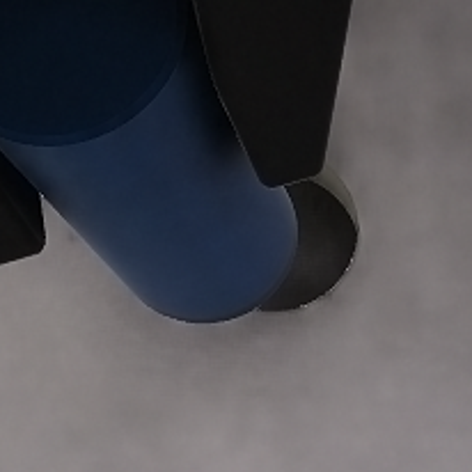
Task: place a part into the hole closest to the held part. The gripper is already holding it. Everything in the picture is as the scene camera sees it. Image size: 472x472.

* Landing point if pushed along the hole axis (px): (225, 272)
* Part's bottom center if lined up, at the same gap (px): (250, 181)
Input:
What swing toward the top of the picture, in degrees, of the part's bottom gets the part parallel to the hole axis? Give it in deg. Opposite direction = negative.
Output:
5.6
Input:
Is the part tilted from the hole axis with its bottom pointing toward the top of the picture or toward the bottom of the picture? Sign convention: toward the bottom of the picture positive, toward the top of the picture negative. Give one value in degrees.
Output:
5.6
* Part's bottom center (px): (203, 234)
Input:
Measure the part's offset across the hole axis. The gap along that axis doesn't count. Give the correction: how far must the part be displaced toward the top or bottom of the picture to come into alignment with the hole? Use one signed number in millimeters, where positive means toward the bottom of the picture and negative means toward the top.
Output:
-4 mm
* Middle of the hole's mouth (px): (266, 225)
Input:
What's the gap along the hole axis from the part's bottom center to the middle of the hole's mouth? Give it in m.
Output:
Unclear when looking along the axis: roughly 0.009 to 0.026 m. A look from the side would settle it.
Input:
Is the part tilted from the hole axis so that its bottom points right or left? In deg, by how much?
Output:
4.2° right
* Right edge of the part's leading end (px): (298, 226)
